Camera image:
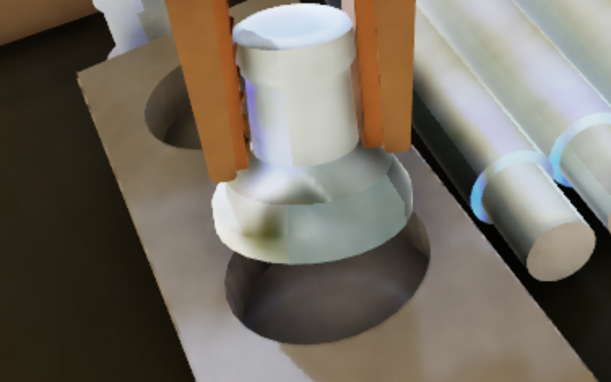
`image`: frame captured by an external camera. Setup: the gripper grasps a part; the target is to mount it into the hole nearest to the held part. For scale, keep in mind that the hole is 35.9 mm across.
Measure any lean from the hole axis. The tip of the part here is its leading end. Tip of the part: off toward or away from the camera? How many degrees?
Toward, 11.8°
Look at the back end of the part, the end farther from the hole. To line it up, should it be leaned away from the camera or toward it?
Toward it
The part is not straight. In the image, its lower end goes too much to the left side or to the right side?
left
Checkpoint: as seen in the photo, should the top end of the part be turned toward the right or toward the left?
left
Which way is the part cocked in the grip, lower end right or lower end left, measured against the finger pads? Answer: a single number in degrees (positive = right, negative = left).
0.2
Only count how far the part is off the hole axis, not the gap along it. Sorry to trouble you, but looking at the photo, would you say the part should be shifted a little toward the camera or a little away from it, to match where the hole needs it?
toward
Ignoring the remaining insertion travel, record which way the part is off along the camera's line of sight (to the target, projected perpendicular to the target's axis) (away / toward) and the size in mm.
Away, 5 mm
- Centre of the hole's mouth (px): (325, 262)
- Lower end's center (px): (313, 211)
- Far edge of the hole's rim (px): (304, 197)
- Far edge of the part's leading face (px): (295, 169)
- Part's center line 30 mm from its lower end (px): (294, 45)
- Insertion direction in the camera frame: [0.25, 0.72, 0.64]
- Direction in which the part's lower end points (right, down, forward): [0.11, 0.88, 0.47]
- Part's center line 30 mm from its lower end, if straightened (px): (266, 71)
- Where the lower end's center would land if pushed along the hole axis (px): (324, 243)
